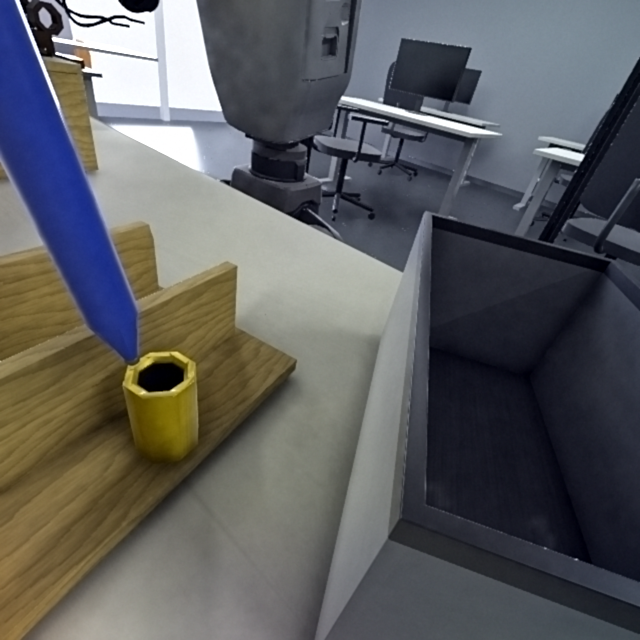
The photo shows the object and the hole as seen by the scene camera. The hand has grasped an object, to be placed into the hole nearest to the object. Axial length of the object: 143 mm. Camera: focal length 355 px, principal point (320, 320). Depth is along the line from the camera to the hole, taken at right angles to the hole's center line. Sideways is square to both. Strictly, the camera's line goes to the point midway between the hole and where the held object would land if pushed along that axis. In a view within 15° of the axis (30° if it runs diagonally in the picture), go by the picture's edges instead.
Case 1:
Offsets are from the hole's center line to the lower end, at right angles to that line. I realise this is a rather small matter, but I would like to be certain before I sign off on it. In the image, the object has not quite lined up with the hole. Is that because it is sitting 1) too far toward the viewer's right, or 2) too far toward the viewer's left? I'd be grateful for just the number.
2
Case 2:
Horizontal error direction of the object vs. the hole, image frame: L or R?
L
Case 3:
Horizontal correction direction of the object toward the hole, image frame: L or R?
R
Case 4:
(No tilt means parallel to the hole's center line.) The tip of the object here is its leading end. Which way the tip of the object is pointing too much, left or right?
It points too much to the right.
